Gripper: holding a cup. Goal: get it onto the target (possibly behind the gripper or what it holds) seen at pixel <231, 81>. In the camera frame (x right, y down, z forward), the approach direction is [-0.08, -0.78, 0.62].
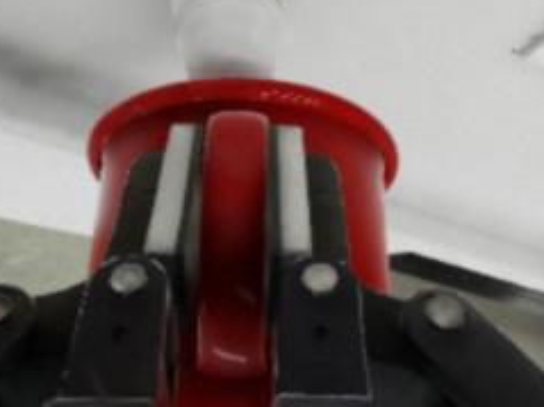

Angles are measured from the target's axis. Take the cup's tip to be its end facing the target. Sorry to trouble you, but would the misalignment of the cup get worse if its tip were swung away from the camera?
No
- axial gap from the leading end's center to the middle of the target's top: 26.3 mm
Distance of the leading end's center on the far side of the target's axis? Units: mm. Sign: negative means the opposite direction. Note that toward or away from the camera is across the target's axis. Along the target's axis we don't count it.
7.3
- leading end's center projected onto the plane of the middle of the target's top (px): (241, 96)
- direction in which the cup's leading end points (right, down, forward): [0.00, -0.87, 0.49]
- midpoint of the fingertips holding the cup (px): (237, 164)
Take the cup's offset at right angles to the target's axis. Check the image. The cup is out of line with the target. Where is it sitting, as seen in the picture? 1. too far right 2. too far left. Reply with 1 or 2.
1
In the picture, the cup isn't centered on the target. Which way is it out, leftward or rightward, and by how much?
Rightward, 3.2 mm
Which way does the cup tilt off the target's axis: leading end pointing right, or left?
right
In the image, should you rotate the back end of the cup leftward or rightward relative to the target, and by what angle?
Rightward, 4°
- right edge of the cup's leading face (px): (393, 163)
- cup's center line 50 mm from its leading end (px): (238, 324)
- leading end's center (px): (244, 159)
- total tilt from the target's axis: 10 degrees
